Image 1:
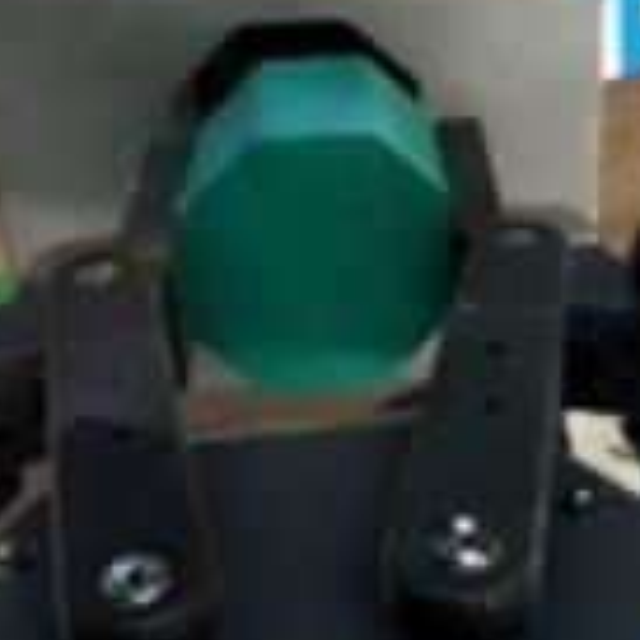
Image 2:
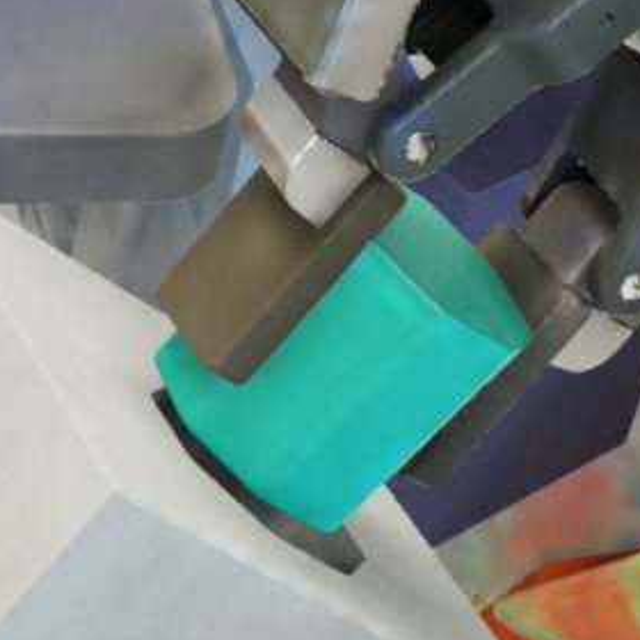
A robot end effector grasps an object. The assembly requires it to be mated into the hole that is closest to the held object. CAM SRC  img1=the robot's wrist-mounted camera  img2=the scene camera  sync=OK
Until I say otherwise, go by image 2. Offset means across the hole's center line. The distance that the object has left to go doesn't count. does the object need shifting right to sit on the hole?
yes
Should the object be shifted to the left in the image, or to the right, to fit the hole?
It should be shifted to the right.
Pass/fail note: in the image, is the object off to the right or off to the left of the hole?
Off to the left
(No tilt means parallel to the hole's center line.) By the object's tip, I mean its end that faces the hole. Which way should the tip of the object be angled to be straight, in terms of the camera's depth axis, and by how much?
Toward the camera, 6°
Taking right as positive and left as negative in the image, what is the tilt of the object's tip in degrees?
-3°
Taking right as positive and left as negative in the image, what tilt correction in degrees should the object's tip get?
3°
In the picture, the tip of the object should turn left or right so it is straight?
right
